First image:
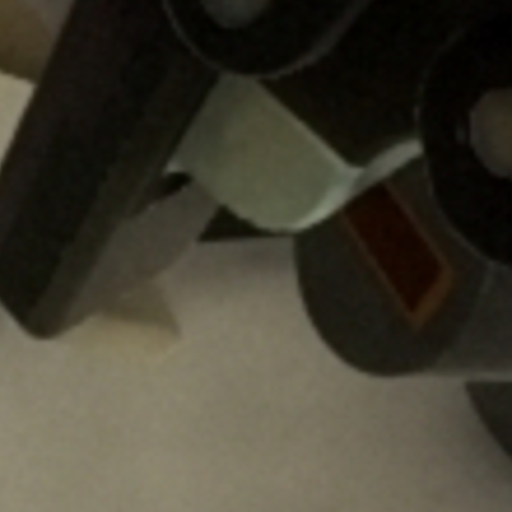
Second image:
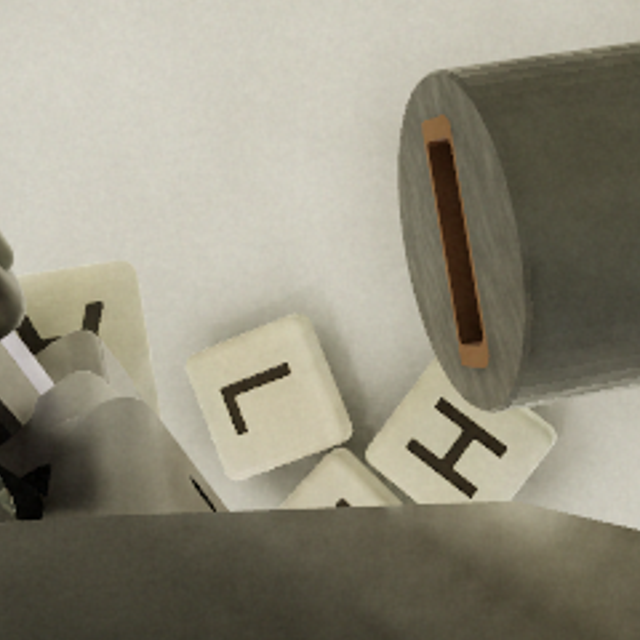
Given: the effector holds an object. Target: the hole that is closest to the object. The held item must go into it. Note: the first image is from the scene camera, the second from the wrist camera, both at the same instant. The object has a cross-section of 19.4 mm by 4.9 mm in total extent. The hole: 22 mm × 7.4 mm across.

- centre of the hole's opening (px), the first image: (384, 228)
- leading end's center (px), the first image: (144, 289)
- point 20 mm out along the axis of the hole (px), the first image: (249, 215)
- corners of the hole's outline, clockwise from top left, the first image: (358, 148), (445, 268), (411, 314), (330, 193)
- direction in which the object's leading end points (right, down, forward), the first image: [0.74, 0.23, 0.63]
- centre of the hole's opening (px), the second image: (455, 241)
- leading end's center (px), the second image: (144, 349)
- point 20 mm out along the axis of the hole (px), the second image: (270, 271)
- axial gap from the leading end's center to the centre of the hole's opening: 33.3 mm
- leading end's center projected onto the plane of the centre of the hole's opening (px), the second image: (444, 300)
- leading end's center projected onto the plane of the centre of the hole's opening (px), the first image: (379, 302)

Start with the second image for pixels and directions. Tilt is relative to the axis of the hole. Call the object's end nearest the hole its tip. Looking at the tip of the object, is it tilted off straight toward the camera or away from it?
Away

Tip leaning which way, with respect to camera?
Away from the camera.

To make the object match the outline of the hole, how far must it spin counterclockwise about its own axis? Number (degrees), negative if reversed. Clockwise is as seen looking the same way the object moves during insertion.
-1.6

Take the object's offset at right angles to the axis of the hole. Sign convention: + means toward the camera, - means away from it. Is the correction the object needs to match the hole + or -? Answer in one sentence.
The correction is +.

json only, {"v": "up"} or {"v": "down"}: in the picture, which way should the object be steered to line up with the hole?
{"v": "up"}
